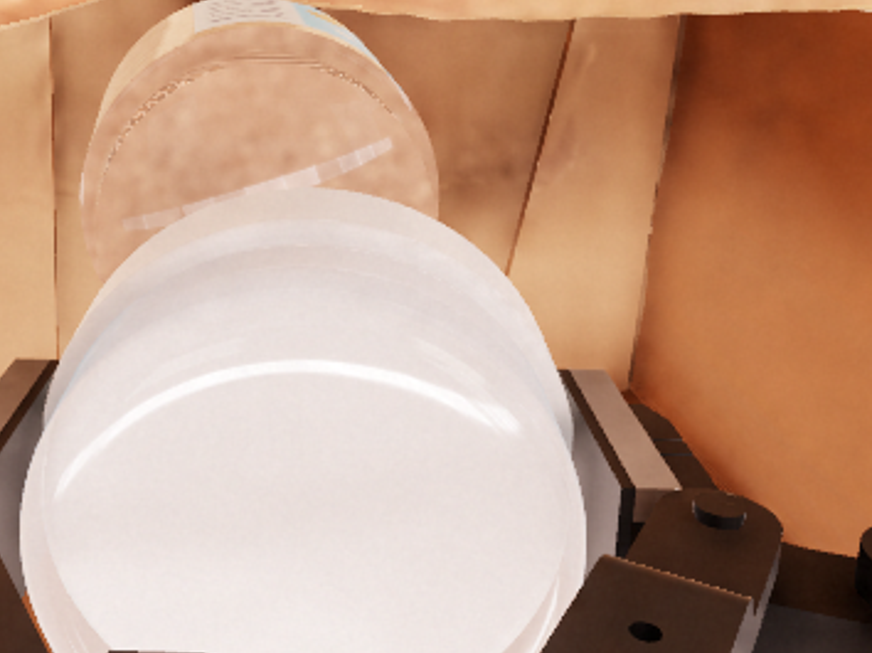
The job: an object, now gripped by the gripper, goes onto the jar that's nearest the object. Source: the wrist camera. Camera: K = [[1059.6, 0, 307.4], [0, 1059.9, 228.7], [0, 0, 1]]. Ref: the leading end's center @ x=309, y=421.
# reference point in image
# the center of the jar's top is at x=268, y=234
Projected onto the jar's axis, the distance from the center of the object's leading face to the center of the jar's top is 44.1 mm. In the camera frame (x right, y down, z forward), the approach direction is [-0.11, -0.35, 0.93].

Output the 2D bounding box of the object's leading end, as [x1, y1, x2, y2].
[65, 186, 555, 623]
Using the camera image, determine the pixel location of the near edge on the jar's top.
x=233, y=67
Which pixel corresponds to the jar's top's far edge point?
x=299, y=382
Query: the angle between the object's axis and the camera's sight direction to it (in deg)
29°
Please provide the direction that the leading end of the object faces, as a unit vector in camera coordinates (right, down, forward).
[0.03, -0.33, 0.94]
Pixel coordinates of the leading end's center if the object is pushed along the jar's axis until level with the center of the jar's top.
x=282, y=297
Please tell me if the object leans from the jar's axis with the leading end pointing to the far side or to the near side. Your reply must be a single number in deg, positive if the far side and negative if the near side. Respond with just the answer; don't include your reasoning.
3
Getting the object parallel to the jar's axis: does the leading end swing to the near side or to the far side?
Near side
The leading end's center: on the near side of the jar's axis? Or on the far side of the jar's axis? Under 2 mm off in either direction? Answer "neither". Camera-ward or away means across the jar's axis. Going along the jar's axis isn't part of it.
Far side
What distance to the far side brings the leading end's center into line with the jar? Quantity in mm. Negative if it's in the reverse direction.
-12.8
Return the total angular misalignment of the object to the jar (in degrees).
8°
